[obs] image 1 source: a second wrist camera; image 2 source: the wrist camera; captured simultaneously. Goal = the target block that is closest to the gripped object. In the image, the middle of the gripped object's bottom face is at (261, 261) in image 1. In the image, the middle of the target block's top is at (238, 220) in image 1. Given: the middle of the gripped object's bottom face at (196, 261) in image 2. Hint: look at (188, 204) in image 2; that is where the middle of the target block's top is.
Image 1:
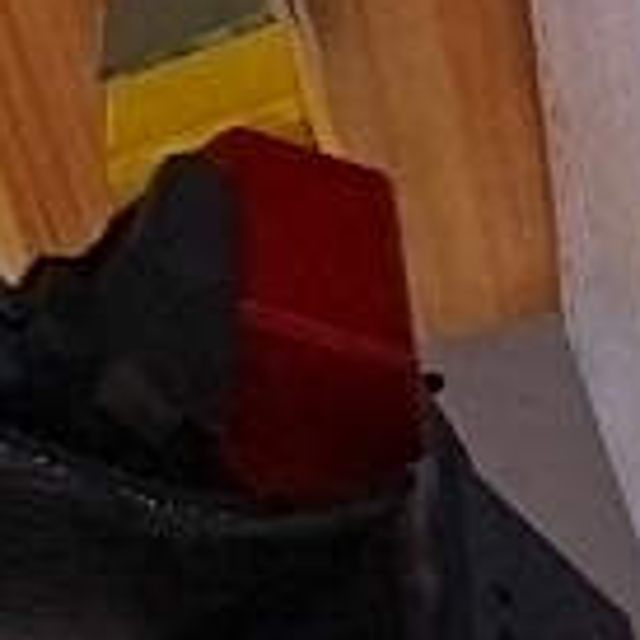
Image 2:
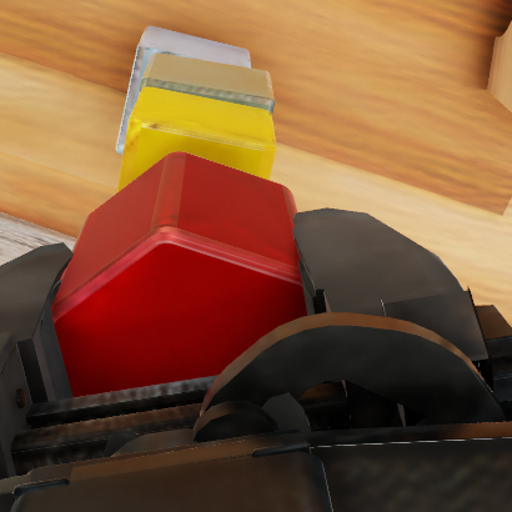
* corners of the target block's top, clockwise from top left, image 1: (102, 174), (303, 102), (368, 265), (177, 329)
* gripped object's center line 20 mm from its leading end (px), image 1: (262, 349)
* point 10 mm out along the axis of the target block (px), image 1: (241, 258)
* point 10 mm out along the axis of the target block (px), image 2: (186, 223)
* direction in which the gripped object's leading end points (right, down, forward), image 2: [0.03, -0.32, 0.95]
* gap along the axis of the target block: 17.5 mm
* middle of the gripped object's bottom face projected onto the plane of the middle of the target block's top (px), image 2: (200, 224)
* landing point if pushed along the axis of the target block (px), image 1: (254, 195)
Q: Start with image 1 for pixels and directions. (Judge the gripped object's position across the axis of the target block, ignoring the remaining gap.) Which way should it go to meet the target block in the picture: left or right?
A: Left
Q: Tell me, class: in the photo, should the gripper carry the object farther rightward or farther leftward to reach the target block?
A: It should carry it farther leftward.
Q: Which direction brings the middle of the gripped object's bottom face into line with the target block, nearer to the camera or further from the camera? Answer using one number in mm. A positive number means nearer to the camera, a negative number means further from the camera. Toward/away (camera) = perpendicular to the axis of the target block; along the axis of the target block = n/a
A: -3.9
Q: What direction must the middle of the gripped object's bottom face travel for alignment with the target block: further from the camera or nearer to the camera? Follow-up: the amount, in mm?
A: further, 3.9 mm
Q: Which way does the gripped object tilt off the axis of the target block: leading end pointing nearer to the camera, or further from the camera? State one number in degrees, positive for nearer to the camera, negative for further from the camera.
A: 0
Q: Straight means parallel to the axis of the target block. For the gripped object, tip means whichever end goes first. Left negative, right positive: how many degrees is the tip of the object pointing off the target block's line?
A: 3°
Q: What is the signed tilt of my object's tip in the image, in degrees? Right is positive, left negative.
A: 3°
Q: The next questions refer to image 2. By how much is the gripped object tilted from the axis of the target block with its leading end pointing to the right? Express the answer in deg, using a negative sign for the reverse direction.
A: -1
